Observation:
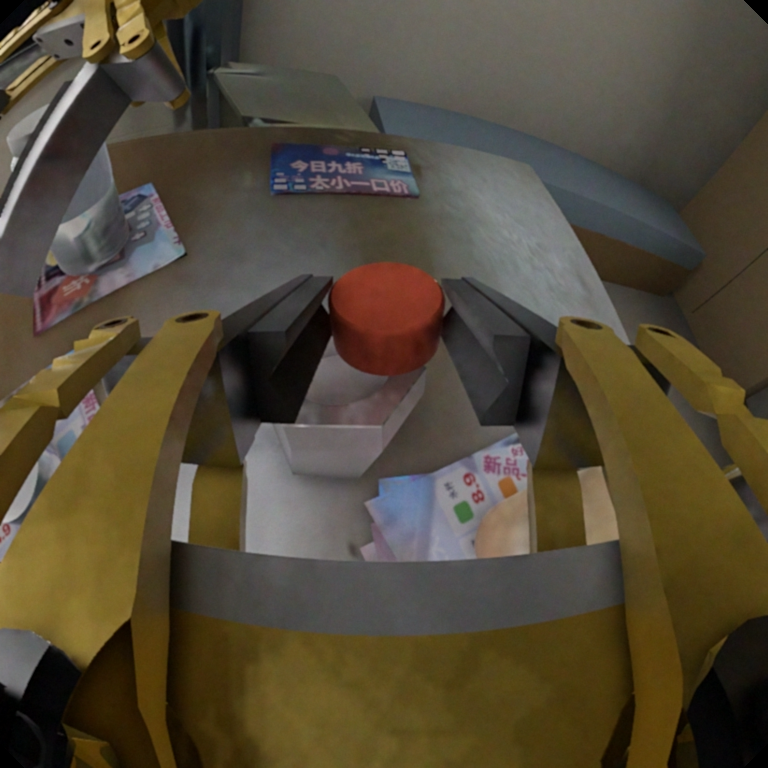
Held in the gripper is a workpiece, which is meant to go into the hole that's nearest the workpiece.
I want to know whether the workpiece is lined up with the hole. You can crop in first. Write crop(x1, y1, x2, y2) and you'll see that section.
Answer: crop(170, 190, 550, 570)
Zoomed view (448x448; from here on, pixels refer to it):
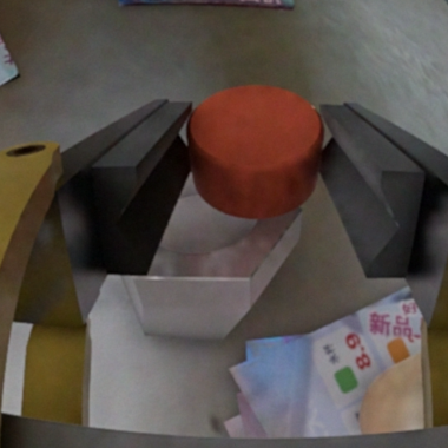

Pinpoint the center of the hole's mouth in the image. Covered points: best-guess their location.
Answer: (199, 208)

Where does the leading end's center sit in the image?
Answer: (255, 170)

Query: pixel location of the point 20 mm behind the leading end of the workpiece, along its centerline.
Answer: (255, 120)

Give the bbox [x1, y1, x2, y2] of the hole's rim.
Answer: [140, 171, 259, 253]

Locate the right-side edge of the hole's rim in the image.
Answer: (259, 204)

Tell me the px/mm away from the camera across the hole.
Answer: 1.9

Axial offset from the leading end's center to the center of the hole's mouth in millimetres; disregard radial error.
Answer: 21 mm

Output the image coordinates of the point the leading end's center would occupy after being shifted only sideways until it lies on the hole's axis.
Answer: (194, 161)

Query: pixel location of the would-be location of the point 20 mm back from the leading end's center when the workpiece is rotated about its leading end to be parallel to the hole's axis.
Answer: (255, 115)

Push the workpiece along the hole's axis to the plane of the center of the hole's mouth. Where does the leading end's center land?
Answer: (255, 217)

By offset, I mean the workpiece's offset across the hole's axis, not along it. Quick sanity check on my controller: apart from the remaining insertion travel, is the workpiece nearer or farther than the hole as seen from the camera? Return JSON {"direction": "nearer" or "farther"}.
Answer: {"direction": "nearer"}

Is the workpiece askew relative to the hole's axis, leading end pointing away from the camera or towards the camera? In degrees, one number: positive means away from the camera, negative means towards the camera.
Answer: +7

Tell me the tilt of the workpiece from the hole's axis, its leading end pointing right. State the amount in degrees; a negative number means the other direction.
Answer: +1
